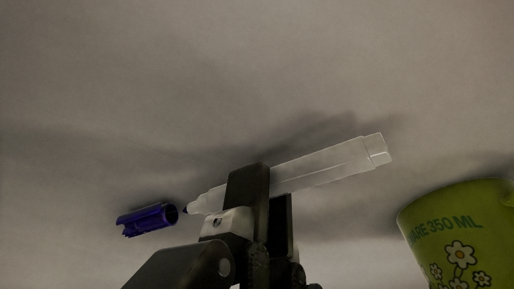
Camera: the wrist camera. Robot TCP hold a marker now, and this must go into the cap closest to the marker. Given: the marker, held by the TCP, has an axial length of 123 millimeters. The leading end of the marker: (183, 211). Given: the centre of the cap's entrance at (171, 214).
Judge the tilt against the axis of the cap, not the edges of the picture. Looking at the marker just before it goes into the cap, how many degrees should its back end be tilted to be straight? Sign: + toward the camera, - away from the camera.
-14.0°
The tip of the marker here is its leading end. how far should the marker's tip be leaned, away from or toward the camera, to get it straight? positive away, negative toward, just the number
-14.0°
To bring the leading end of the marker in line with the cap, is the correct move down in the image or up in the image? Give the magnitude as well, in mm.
0 mm
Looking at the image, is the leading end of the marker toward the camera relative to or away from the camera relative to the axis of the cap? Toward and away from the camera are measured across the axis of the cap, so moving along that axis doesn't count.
toward
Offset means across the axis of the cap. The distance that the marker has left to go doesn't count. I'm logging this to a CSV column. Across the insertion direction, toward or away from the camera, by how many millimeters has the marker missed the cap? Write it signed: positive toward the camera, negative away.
5
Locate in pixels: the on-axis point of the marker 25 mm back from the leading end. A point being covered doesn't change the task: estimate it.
(210, 202)
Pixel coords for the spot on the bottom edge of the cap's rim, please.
(173, 223)
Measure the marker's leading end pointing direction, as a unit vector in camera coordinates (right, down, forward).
[-0.81, 0.35, 0.47]
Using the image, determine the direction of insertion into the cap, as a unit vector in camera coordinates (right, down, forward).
[-0.92, 0.30, 0.25]
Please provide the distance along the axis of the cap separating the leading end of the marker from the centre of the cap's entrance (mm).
12 mm
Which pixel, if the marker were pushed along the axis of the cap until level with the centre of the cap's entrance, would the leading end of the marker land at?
(167, 215)
